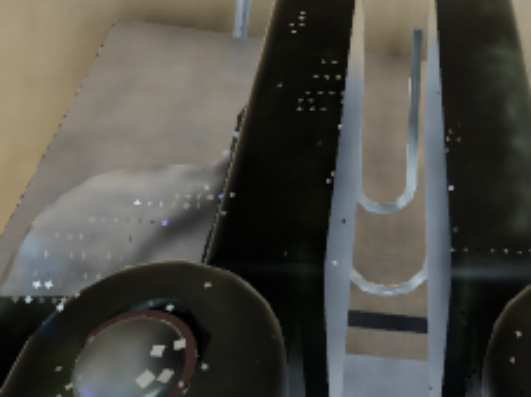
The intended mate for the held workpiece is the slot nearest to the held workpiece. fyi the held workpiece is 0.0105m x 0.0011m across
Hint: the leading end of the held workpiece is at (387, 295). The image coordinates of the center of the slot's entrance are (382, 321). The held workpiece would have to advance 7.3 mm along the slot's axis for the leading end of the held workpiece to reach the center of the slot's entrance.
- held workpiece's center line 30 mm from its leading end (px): (393, 37)
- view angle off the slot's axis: 37.6 degrees
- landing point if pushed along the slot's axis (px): (376, 337)
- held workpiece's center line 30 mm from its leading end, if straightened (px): (443, 78)
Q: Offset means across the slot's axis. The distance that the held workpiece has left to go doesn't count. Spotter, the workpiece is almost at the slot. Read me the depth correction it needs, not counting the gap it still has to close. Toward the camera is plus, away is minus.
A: -2 mm
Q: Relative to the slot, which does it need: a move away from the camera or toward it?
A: away
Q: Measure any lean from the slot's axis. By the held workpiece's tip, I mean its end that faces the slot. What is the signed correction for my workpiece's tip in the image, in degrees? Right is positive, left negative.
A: -11.0°
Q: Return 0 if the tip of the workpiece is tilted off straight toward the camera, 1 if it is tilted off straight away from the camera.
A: 0
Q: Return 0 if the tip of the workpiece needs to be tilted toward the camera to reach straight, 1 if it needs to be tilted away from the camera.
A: 1
